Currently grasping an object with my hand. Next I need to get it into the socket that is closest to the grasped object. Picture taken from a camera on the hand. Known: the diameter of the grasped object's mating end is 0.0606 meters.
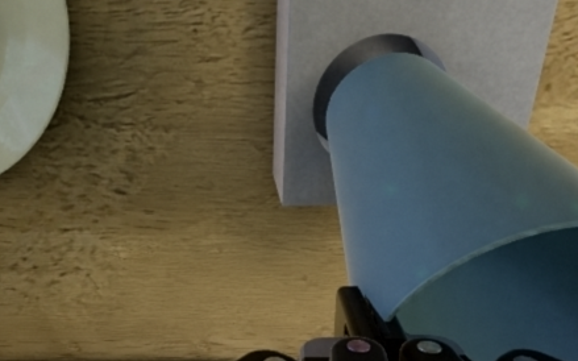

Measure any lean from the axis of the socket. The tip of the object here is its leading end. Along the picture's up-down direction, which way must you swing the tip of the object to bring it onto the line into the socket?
Downward

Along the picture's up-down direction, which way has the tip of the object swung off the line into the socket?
Upward

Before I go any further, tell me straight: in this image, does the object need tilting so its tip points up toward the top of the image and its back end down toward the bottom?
No

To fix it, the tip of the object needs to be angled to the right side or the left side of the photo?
It needs to be angled to the right side.

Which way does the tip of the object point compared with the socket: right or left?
Left

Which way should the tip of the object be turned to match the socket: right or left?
Right
